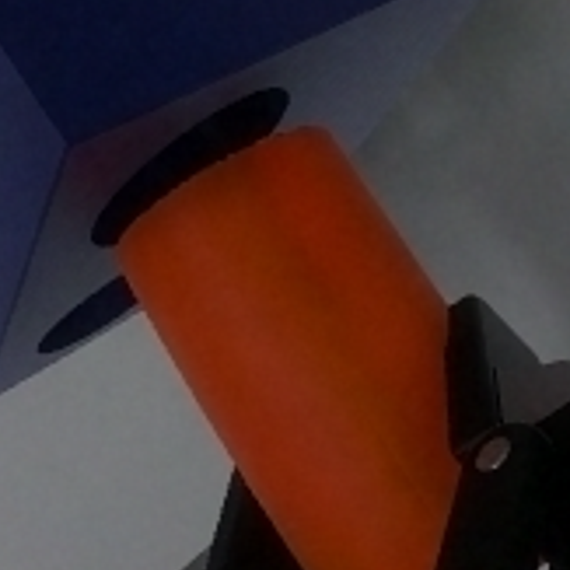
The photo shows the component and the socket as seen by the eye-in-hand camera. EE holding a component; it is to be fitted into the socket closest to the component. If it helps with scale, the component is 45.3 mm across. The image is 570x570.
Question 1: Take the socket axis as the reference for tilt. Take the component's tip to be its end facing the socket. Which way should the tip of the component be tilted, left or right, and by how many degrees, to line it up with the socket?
Left, 8 degrees

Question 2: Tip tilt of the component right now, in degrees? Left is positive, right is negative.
-8°

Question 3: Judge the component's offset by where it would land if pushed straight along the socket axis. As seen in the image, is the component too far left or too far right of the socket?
Too far right

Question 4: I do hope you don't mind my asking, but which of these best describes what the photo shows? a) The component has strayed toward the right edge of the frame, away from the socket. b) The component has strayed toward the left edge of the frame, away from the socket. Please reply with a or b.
a

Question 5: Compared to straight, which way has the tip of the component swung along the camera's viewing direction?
Away from the camera

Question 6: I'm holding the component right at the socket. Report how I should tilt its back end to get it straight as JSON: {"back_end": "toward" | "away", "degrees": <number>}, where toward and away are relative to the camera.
{"back_end": "away", "degrees": 3}

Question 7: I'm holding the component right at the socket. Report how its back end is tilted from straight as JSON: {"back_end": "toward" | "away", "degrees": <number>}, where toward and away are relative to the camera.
{"back_end": "toward", "degrees": 3}
